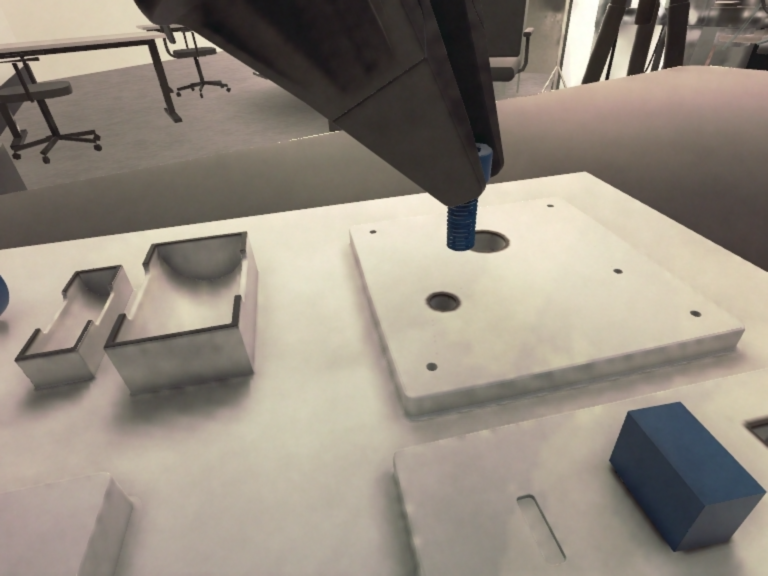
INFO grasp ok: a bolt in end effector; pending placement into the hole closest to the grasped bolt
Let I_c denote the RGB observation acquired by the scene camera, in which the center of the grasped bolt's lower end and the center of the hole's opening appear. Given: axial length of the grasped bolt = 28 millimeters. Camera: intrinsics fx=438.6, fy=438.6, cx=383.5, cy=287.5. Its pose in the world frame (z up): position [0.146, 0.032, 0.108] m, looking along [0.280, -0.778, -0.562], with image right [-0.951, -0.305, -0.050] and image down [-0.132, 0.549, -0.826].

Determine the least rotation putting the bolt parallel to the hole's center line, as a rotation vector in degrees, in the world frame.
[1, 1, 0]
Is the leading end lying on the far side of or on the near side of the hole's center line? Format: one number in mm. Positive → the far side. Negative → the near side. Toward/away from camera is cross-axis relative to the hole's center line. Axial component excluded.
-13.2
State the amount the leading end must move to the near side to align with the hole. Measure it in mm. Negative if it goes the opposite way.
-13.2
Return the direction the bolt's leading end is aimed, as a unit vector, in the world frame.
[0.02, -0.01, -1.00]
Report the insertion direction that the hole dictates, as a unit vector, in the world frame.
[0.00, 0.00, -1.00]
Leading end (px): (460,245)
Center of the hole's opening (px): (443,301)
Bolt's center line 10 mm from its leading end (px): (462,214)
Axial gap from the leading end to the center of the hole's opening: 30.1 mm
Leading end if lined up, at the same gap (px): (445,224)
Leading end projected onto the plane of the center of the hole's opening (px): (456,325)
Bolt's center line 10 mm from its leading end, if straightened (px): (462,213)
